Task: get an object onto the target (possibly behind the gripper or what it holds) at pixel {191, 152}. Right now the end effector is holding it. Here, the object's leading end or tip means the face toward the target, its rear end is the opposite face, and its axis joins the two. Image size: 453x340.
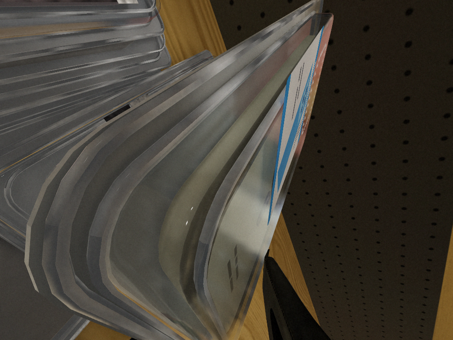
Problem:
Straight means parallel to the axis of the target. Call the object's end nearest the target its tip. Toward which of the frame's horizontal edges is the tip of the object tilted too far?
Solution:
Toward the top edge

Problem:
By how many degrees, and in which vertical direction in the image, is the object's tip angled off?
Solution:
20° up

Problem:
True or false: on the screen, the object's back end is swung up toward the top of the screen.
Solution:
False

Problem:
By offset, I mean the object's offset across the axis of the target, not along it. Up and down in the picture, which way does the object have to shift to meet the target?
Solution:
Down

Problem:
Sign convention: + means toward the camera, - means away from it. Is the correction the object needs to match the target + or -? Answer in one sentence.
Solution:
The correction is +.

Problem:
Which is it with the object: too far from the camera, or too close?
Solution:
Too far from the camera, 8.0 mm.

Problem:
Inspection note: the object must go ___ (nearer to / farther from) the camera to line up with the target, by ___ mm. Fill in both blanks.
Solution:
Nearer to, 8.0 mm

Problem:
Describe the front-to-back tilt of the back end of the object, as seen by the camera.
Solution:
Leaning away from the camera
